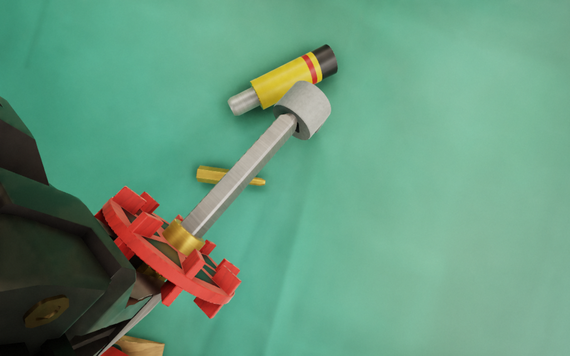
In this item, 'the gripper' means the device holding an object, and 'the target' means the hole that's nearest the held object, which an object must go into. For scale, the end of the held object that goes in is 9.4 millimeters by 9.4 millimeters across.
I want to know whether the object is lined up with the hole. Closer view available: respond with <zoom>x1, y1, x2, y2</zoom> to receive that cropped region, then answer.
<zoom>220, 80, 320, 180</zoom>
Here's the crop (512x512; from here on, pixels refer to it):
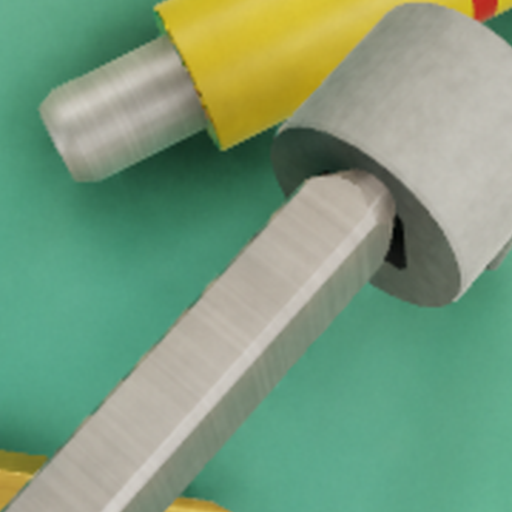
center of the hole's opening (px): (364, 221)
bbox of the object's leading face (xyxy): [343, 162, 402, 219]
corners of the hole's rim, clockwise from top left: (318, 165), (402, 215), (407, 274), (329, 226)
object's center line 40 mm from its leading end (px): (119, 472)
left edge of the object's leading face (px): (344, 165)
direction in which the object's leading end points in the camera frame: [0.62, -0.74, 0.24]
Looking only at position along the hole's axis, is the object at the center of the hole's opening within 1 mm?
yes
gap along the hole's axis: 0.5 mm
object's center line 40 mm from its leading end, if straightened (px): (122, 473)
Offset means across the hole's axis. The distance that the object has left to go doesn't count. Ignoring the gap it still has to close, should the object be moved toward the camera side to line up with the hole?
No
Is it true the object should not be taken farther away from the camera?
No
